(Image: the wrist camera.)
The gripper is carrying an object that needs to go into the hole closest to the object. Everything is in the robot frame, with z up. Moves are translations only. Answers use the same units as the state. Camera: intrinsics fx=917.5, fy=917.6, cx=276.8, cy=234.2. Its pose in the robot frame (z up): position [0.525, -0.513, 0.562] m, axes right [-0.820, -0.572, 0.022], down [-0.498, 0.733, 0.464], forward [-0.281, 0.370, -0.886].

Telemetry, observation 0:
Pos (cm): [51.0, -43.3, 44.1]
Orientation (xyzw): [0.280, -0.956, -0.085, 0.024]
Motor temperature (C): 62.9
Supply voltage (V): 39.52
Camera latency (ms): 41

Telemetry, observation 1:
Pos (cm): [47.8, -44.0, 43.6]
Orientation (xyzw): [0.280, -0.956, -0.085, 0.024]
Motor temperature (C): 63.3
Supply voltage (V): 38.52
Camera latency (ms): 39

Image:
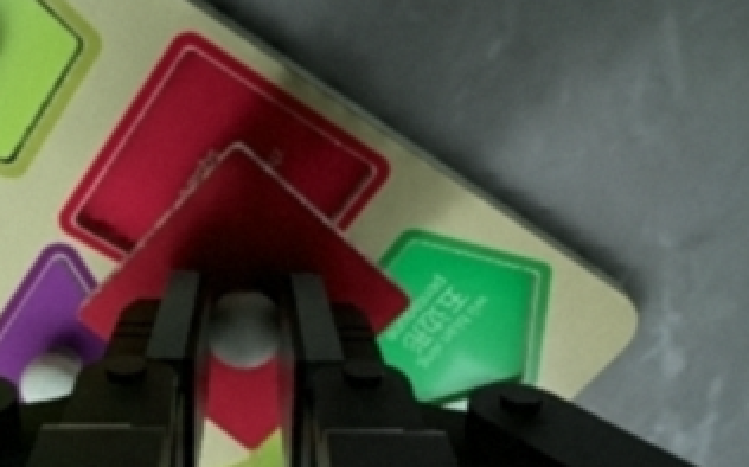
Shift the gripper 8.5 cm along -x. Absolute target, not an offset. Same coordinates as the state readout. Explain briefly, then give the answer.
Now at [47.8, -44.0, 43.6]
Move by [-8.5, 0.0, 0.0]
x: 47.8 - 8.5 = 39.3
y: -44.0 + 0.0 = -44.0
z: 43.6 + 0.0 = 43.6
So: [39.3, -44.0, 43.6]
